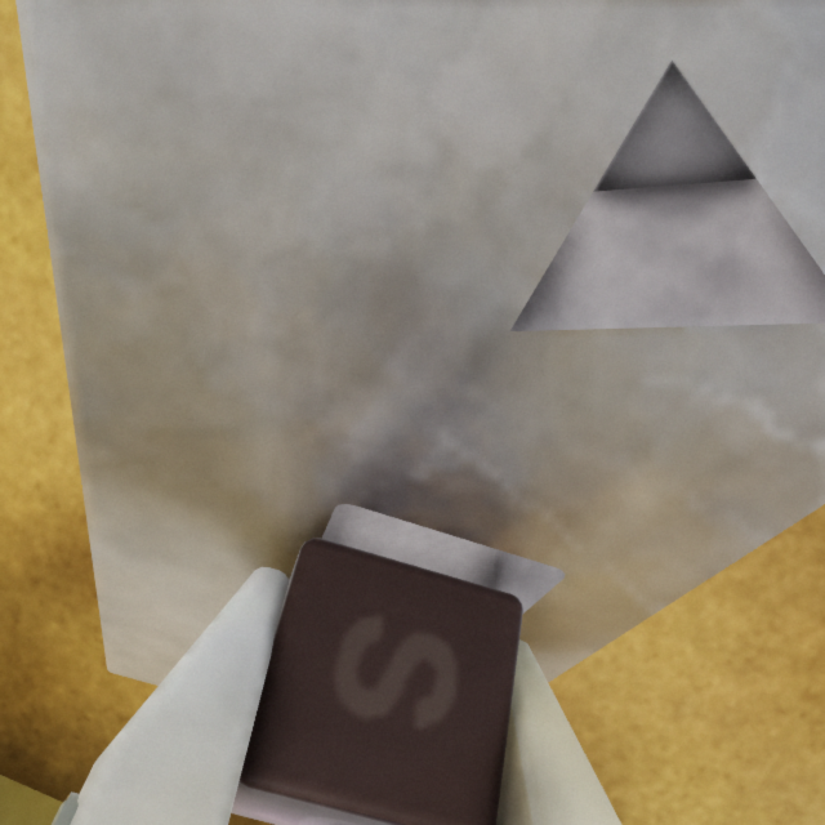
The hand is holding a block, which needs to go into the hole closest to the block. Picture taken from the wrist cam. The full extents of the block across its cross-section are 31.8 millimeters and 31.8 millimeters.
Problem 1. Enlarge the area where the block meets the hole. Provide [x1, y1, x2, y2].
[140, 355, 610, 825]
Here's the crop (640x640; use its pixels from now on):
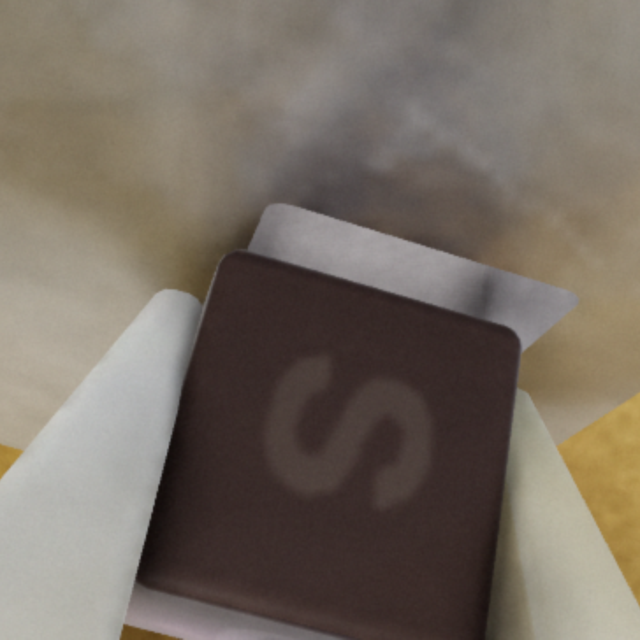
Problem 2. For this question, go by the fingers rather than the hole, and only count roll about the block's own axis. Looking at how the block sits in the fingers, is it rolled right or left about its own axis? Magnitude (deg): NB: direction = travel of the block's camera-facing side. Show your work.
Across its leading end, its midline runs from [208, 293] to [478, 371]
Square in the fingers, that would run from [208, 293] to [477, 372]
So it's rolled about 1° left
So: 1° left
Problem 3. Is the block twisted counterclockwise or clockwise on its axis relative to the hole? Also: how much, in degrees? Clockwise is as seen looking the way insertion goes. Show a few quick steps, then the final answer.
Across its leading end, its midline runs from [208, 293] to [478, 371]
Matched to the hole, that would run from [208, 293] to [477, 372]
So it's rolled about 1° counterclockwise
So: 1° counterclockwise
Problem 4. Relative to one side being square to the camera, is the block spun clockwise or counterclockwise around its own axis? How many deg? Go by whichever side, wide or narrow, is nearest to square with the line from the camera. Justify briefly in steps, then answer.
Across its leading end, its midline runs from [208, 293] to [478, 371]
Square to the camera, that would run from [207, 301] to [483, 364]
So it's rolled about 9° clockwise
So: 9° clockwise
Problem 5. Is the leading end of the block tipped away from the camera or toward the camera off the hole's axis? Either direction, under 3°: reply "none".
none
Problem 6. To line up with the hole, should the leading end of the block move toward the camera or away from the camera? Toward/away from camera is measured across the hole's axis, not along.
Toward
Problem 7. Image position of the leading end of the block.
[344, 333]
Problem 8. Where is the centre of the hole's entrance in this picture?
[384, 308]
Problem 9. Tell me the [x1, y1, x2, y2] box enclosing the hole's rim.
[217, 198, 587, 393]
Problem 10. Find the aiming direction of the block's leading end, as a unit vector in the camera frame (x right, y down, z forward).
[0.19, -0.81, 0.56]
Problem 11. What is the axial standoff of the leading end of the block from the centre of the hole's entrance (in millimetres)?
2.1
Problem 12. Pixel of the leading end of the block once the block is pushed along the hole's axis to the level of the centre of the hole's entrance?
[348, 315]
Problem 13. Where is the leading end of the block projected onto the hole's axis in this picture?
[381, 325]
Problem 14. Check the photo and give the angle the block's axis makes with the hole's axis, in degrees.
1
